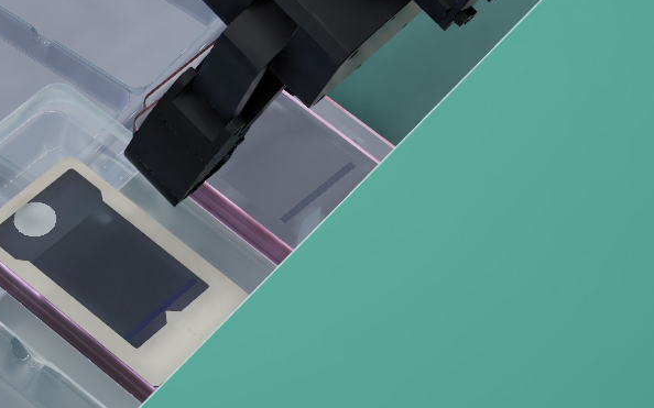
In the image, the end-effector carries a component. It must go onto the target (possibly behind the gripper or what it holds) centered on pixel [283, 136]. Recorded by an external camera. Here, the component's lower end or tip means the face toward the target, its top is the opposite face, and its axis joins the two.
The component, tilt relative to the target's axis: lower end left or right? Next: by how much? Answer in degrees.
right, 1°
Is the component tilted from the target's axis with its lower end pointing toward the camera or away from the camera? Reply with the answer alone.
toward
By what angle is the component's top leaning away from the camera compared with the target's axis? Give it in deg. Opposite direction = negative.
2
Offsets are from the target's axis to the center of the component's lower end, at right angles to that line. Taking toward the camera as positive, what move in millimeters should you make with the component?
-27 mm
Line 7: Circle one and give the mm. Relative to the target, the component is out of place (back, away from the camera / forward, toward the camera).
Forward, toward the camera, 27 mm
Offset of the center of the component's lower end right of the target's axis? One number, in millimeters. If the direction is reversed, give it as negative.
-1
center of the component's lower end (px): (280, 190)
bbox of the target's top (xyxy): [137, 24, 430, 256]
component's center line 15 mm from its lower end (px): (280, 165)
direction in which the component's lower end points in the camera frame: [-0.06, 0.65, 0.76]
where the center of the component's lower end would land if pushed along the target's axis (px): (279, 194)
